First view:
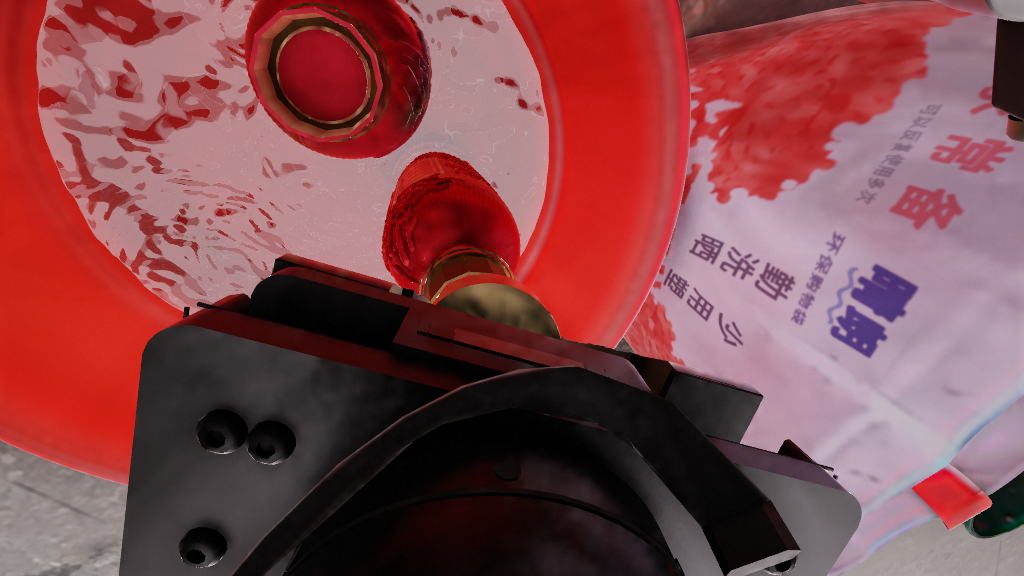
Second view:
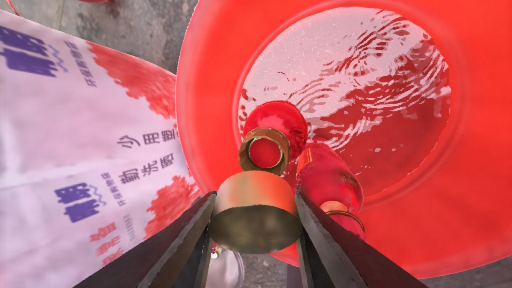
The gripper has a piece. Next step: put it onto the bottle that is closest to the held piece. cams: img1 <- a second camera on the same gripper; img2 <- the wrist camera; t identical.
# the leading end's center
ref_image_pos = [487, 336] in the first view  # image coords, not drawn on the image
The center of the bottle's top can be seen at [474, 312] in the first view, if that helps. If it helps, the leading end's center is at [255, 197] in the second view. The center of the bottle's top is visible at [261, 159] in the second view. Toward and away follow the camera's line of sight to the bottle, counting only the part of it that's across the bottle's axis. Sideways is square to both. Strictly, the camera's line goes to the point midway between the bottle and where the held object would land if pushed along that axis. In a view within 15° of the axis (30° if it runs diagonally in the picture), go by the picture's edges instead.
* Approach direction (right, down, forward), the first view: [-0.23, -0.46, 0.86]
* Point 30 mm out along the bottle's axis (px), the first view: [486, 351]

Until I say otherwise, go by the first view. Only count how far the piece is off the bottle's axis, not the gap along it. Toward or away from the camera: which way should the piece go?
Away from the camera

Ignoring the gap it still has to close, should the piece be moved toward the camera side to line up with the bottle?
No
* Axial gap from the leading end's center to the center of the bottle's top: 35.3 mm

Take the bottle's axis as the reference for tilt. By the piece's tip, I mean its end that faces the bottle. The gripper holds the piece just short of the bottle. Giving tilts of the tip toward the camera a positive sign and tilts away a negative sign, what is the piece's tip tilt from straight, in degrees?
-19°

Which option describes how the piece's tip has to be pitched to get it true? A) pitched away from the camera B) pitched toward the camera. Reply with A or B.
B
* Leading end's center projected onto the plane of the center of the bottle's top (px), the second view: [265, 171]
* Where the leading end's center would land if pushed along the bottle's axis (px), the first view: [473, 292]

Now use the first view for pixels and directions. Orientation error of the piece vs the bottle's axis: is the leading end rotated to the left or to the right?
Right

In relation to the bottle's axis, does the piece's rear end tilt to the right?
No
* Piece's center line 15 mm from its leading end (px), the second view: [255, 220]

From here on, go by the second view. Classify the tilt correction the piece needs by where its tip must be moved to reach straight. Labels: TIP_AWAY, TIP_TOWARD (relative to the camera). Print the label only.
TIP_AWAY

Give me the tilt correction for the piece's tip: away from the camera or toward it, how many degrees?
Away from the camera, 9°
